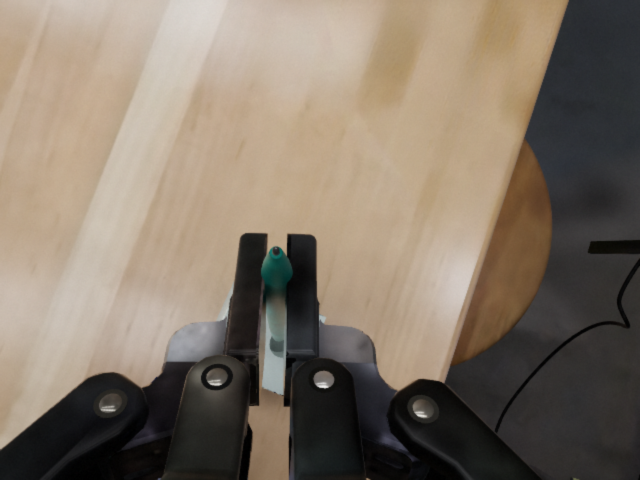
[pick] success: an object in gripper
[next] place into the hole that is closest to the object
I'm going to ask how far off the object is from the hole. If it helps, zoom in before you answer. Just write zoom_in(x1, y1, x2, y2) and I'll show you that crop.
zoom_in(220, 290, 320, 390)
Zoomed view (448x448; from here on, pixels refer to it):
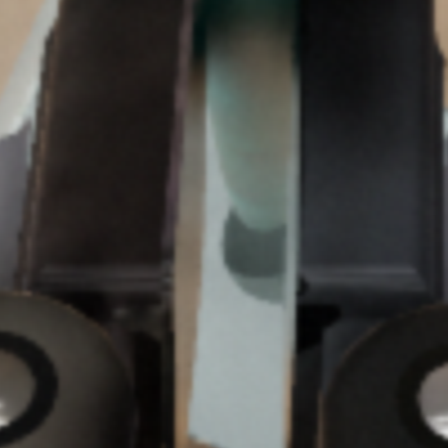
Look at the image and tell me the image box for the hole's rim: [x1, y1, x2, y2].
[221, 180, 343, 303]
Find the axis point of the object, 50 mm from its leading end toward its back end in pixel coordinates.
[262, 125]
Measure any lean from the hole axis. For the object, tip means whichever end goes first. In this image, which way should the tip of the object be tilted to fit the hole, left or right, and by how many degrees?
Left, 7 degrees
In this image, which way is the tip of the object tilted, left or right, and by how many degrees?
Right, 7 degrees
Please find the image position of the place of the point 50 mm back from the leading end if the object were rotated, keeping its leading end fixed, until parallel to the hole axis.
[344, 284]
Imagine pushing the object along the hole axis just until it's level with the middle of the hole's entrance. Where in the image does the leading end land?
[253, 189]
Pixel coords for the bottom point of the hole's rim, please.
[282, 304]
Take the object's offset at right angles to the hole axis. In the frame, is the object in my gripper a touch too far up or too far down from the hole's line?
up
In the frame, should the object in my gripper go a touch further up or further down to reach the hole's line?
down
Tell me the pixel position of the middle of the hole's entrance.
[283, 242]
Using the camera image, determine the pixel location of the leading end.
[264, 200]
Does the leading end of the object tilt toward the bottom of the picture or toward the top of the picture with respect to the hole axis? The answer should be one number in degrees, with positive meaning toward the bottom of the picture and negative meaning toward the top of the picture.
14
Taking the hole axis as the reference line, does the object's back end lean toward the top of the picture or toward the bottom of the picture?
Up
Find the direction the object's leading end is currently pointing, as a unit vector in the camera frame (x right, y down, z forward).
[-0.06, 0.28, 0.96]
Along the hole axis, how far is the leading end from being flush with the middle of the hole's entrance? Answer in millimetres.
Unclear from nearly end-on: roughly 0 to 20 mm. A side view would help.
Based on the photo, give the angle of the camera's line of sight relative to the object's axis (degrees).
7 degrees
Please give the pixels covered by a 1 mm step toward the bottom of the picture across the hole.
10.0
